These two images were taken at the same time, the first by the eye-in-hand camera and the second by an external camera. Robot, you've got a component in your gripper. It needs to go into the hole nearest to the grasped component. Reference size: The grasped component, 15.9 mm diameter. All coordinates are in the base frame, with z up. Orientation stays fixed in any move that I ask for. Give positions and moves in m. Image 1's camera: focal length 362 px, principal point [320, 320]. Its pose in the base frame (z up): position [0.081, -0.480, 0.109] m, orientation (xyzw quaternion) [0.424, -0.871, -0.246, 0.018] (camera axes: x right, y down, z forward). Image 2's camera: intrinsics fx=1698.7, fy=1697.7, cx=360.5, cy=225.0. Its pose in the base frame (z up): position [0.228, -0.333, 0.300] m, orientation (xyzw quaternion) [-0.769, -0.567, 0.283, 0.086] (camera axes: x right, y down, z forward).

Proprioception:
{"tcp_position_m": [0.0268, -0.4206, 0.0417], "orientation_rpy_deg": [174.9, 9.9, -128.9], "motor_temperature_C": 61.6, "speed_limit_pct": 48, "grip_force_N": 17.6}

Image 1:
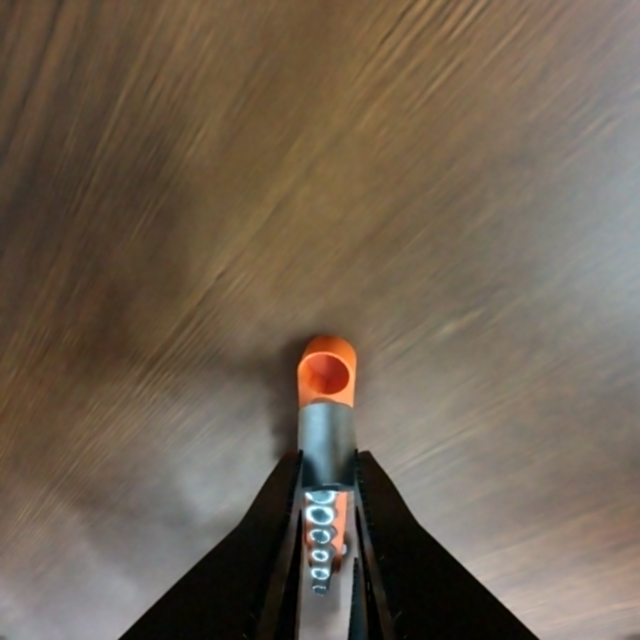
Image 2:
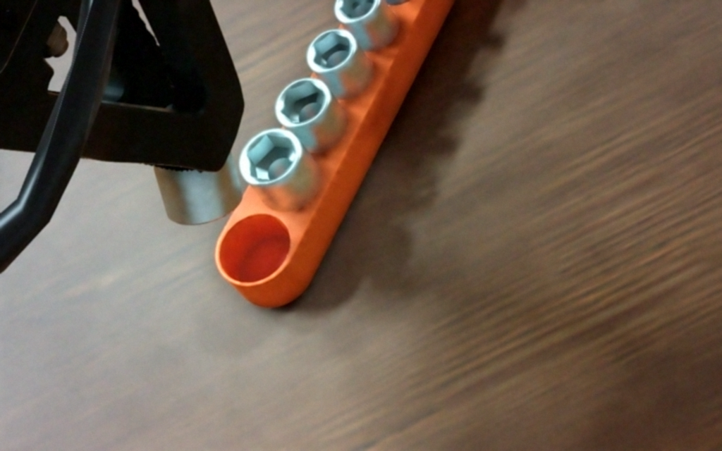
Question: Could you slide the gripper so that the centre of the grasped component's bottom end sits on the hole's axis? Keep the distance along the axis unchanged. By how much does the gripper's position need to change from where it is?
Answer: [0.0018, 0.0030, 0.0000]
